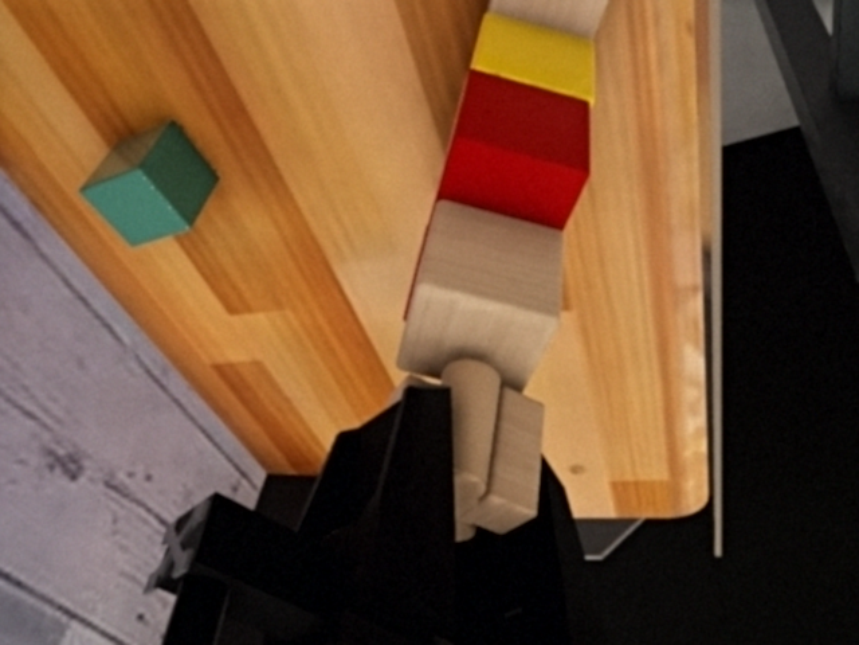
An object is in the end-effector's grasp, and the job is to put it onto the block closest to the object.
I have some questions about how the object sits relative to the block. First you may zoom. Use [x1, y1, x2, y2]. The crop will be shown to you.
[300, 210, 580, 490]
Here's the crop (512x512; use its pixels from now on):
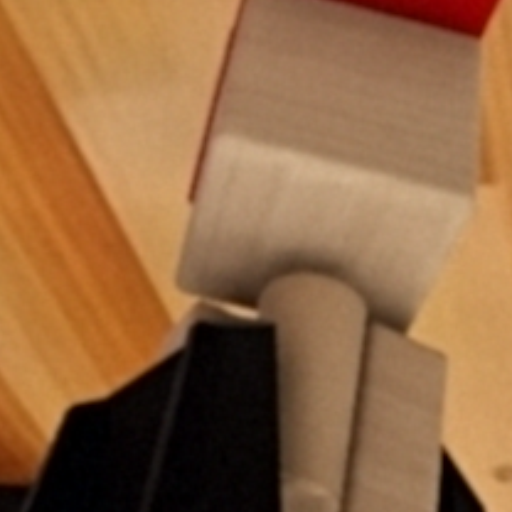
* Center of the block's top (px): (314, 255)
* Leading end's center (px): (304, 344)
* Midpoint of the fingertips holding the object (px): (279, 429)
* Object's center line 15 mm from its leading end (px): (285, 453)
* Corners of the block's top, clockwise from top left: (213, 141), (479, 207), (401, 353), (171, 298)
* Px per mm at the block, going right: 8.8
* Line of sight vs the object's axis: 56.2°
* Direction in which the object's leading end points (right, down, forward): [0.17, -0.75, 0.63]
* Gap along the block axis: 0.3 cm
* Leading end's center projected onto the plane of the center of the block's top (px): (307, 323)
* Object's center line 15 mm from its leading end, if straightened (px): (289, 452)
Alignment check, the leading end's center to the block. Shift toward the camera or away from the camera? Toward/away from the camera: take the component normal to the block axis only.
Toward
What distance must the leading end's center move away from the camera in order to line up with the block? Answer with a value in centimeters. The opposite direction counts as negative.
-1.3
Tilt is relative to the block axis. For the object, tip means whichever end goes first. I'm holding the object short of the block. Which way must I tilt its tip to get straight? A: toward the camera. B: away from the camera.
B
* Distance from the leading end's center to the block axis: 1.3 cm
